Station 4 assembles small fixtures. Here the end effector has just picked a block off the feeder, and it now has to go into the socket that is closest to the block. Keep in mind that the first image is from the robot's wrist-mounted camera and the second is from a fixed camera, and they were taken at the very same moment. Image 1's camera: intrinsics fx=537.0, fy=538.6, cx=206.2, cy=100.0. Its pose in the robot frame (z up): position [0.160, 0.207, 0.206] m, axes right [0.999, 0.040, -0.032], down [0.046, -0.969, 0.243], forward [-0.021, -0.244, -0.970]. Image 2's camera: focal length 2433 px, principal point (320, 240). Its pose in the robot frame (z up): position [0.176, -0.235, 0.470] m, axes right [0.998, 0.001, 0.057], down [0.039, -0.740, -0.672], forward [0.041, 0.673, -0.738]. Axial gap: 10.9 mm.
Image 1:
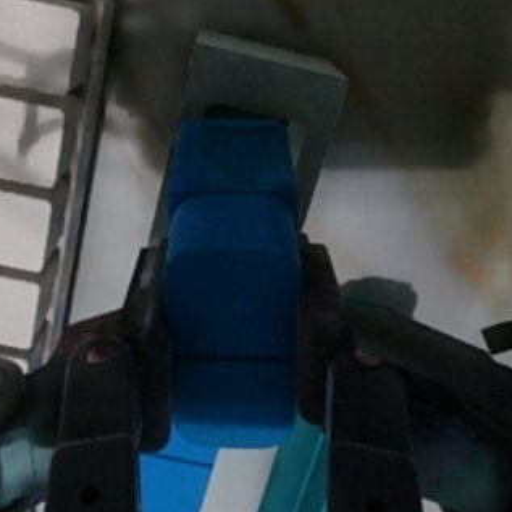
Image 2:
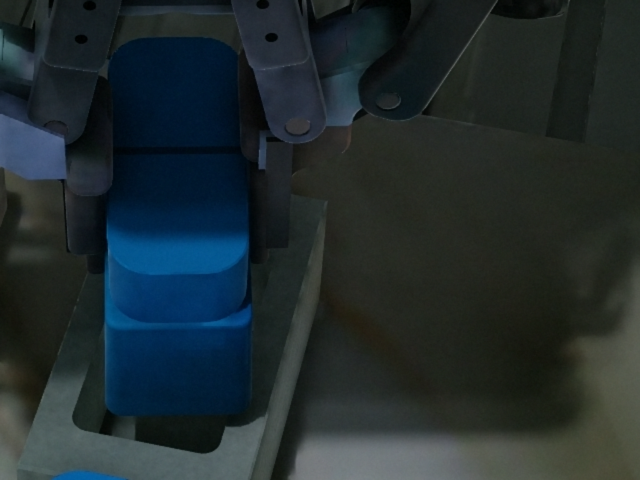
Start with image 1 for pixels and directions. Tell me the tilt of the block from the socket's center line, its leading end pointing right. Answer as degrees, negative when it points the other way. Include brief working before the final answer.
Leading end at (232, 210)
50 mm back along its center line: (233, 335)
If it were straight, that would be at (236, 307)
The difference has a component of 3.9 px left
At about 4.33 px/mm, that's 3.9 / 4.33 = 0.9 mm
Its tail end leans asin(0.9 / 50) = 1° that way, so its leading end points right
=> 1

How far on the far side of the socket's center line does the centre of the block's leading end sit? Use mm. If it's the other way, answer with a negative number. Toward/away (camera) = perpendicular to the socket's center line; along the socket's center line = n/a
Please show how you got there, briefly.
Image 1: leading end at (232, 210), socket at (232, 203)
Image 2: leading end at (176, 292), socket at (177, 332)
Let g be the gap along the axis, d the offset away from image 1's camera, and s the offset to the right in image 1
s ≈ -0.1 mm
In image 1 it looks 2.2 mm out along the axis: 0.42 g + 0.91 d = 2.2
In image 2 it looks 9.0 mm out along the axis: 0.64 g - 0.76 d + 0.04 s = 9.0
Solving: g = 10.9 mm, d = -2.6 mm
=> -2.6

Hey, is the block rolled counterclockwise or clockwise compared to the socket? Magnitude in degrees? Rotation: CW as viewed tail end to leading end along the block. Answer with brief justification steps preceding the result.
Across its leading end, its midline runs from (181, 210) to (284, 210)
Matched to the socket, that would run from (183, 199) to (281, 221)
So it's rolled about 15° counterclockwise
=> Counterclockwise, 15°

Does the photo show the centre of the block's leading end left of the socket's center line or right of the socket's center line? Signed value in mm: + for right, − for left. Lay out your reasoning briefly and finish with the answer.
Leading end at (232, 210), socket at (232, 203)
Gap along the axis ≈ 10.9 mm
Pushed straight in, it lands at (232, 196)
Its miss has a component of 0.4 px left
Scale that way ≈ 2.95 px/mm
Offset = 0.4 / 2.95 = 0.1 mm
=> -0.1

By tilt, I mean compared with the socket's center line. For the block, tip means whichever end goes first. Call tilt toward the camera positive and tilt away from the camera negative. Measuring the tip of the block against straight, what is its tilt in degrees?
+9°

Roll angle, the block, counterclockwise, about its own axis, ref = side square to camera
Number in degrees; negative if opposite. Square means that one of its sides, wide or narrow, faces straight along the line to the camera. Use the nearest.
0

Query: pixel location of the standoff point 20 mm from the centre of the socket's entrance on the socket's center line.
(233, 231)

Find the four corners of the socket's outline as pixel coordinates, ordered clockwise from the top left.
(207, 100), (308, 125), (256, 297), (163, 276)

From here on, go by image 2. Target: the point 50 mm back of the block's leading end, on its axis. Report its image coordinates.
(176, 168)

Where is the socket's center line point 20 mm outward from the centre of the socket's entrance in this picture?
(178, 275)

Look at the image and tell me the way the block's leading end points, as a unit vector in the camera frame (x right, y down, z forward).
[-0.05, 0.55, 0.84]

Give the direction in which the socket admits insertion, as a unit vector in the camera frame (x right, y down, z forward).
[-0.06, 0.67, 0.74]

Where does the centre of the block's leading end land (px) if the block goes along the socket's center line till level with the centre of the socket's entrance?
(175, 323)
